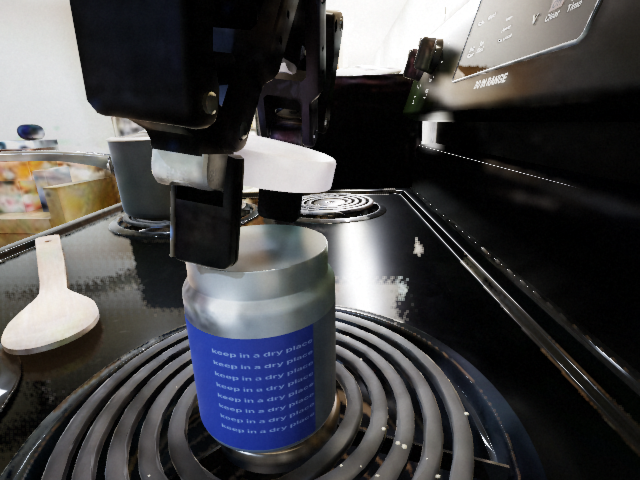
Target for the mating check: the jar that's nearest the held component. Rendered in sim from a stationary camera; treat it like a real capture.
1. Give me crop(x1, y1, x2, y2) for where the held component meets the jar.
crop(140, 70, 400, 330)
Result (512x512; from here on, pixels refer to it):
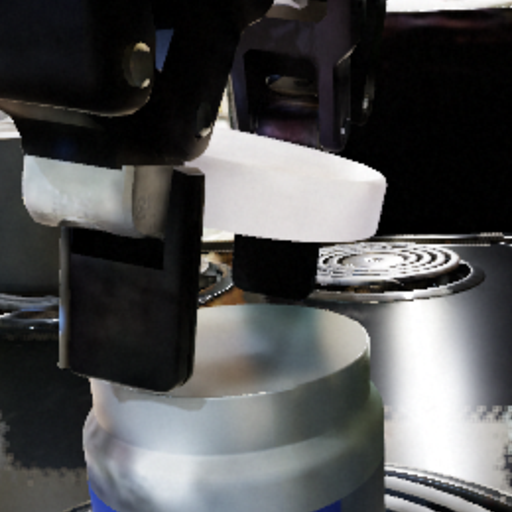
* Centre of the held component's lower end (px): (221, 197)
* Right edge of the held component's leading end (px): (374, 225)
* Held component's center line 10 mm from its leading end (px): (229, 148)
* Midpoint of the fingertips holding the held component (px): (213, 351)
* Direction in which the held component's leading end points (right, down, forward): [-0.21, 0.93, 0.31]
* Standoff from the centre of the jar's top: 29 mm
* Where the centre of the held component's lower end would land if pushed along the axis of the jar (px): (233, 331)
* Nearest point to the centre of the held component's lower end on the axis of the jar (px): (220, 201)
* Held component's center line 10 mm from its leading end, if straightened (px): (217, 147)
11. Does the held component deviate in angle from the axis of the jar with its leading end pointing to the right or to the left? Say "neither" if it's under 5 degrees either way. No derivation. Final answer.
Left
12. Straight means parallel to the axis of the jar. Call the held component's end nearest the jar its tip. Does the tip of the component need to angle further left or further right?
Further right
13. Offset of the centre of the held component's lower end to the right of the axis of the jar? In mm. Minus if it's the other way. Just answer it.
0
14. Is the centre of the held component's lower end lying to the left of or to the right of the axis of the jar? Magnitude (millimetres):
0 mm
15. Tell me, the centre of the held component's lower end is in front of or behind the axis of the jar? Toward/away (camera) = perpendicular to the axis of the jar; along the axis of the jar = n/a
Behind
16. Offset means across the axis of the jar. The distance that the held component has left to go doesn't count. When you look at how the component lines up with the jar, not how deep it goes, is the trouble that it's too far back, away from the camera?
Yes
